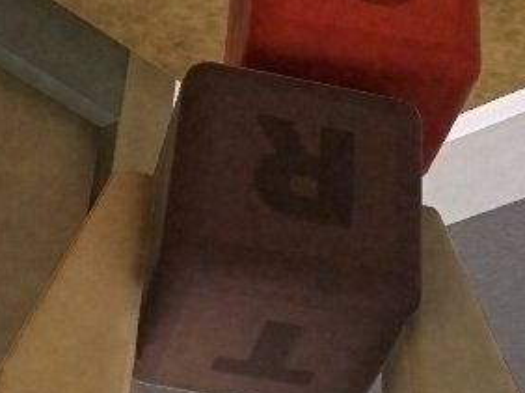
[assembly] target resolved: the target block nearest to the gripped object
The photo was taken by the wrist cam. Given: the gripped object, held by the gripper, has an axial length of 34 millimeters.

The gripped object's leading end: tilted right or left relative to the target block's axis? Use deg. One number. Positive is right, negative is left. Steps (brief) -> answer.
Leading end at (281, 141)
30 mm back along its center line: (267, 322)
If it were straight, that would be at (269, 331)
The difference has a component of 2.0 px left
At about 7.45 px/mm, that's 2.0 / 7.45 = 0.3 mm
Its tail end leans asin(0.3 / 30) = 1° that way, so its leading end points right
Answer: 1

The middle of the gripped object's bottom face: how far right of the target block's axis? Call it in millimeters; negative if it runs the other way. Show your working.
Leading end at (281, 141), target block at (343, 122)
Gap along the axis ≈ 4.1 mm
Pushed straight on, it lands at (283, 117)
Its miss has a component of 60.4 px left
Scale that way ≈ 6.71 px/mm
Offset = 60.4 / 6.71 = 9.0 mm
Answer: -9.0

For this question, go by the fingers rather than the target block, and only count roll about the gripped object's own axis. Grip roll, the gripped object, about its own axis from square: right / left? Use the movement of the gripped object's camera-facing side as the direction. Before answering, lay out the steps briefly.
Across its leading end, its midline runs from (172, 119) to (388, 162)
Square in the fingers, that would run from (170, 128) to (392, 154)
So it's rolled about 7° right
Answer: right

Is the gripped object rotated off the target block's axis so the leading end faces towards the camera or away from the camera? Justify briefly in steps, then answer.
If it were straight, the gripped object would be seen about 58° from end-on
It's seen about 53° from end-on
Its tail end leans 58 - 53 = 5° towards the camera, so its leading end points away from the camera
Answer: away

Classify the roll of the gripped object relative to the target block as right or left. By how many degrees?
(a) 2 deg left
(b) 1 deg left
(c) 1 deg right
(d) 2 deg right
d

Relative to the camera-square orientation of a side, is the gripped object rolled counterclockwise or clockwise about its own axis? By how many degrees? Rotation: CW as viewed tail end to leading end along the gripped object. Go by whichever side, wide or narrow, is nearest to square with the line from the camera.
clockwise, 11 deg
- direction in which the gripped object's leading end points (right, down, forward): [0.06, -0.73, 0.68]
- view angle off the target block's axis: 57 deg
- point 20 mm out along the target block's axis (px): (339, 242)
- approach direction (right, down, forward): [0.05, -0.79, 0.61]
